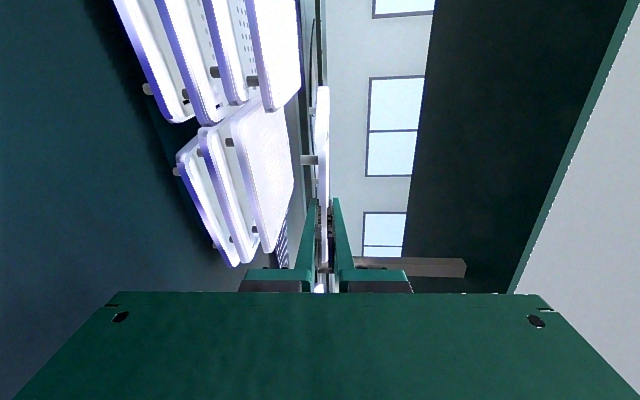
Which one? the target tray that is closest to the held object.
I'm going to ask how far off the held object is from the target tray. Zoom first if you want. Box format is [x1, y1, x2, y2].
[160, 0, 480, 320]
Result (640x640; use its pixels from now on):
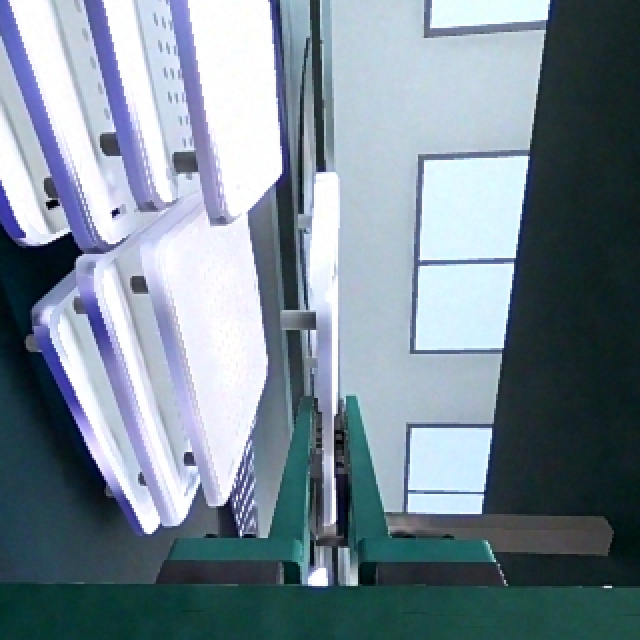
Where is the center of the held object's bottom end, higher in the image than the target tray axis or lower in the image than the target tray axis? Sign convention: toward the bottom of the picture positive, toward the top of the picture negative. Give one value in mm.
+7.2
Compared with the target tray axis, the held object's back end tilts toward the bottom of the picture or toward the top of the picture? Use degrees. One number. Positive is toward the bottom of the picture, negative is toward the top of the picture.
+1
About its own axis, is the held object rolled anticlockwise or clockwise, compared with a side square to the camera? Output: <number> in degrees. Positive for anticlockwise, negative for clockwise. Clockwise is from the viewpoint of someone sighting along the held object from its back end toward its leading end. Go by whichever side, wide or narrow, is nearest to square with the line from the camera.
+35
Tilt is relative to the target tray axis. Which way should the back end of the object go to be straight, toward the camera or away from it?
Toward the camera, by 3°.
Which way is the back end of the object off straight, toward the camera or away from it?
Away from the camera, by 3°.
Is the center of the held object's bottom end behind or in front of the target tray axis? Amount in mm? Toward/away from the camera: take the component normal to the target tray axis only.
Hard to tell from this view: somewhere between 18.0 mm in front and 3.0 mm in front. I'd look again from closer, or from another side.
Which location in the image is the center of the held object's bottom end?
x=296, y=347
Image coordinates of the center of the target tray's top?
x=234, y=332
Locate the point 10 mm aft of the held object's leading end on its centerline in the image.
x=319, y=347
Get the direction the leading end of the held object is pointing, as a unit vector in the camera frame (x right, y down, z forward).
[-1.00, -0.01, 0.04]
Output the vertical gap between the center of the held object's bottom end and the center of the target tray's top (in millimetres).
30.0
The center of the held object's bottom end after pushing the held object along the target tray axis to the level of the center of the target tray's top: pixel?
x=230, y=348
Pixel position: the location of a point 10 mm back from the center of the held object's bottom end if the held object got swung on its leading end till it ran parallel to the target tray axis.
x=318, y=347
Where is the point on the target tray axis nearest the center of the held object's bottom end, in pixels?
x=298, y=331
